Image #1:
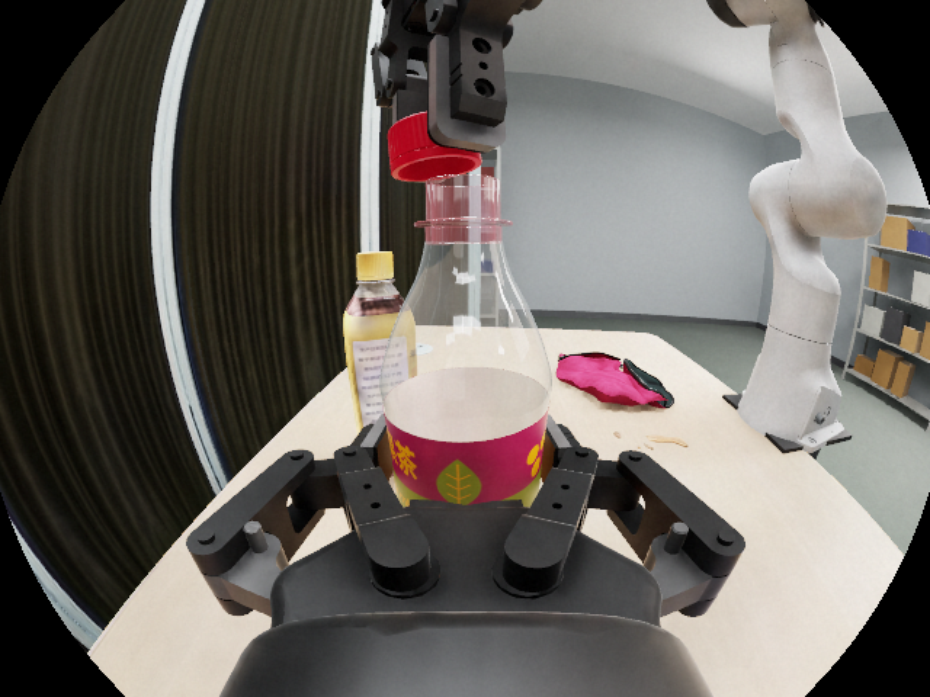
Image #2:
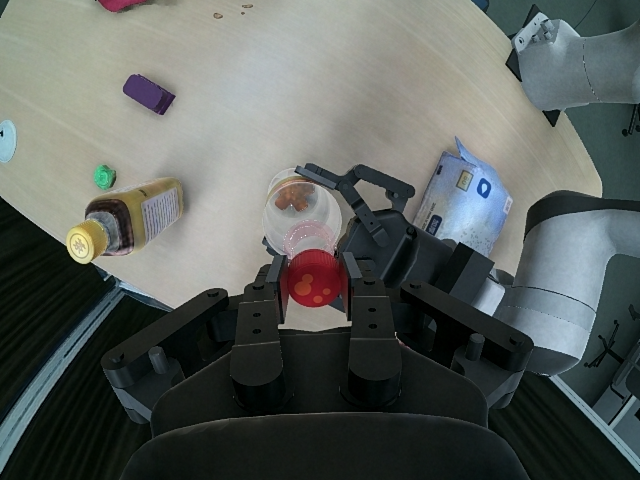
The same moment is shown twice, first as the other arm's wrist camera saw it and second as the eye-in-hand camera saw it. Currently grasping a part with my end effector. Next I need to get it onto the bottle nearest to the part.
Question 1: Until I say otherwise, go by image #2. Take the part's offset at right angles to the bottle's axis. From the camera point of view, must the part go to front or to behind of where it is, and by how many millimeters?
To front, 9 mm
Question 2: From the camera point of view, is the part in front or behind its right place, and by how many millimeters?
Behind, 9 mm
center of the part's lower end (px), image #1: (436, 169)
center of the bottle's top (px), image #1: (462, 180)
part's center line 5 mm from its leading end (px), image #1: (434, 155)
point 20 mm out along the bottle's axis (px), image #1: (462, 126)
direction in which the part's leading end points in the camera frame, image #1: [0.13, 0.96, 0.26]
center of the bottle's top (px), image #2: (312, 254)
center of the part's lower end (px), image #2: (313, 271)
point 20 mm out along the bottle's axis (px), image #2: (317, 268)
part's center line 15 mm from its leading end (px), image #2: (314, 286)
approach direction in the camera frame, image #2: [-0.16, -0.31, 0.94]
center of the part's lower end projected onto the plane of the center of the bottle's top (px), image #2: (313, 269)
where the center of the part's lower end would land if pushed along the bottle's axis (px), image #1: (436, 178)
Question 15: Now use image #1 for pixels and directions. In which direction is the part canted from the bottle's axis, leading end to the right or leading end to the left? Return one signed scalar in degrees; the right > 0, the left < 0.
7.5
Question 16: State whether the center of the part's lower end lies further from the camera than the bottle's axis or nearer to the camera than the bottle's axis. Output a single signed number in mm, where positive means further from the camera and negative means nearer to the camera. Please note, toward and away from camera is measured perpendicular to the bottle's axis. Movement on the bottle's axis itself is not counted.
-4
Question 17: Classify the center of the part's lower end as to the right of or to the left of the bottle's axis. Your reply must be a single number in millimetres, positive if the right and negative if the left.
-9
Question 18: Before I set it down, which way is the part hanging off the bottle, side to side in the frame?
Left
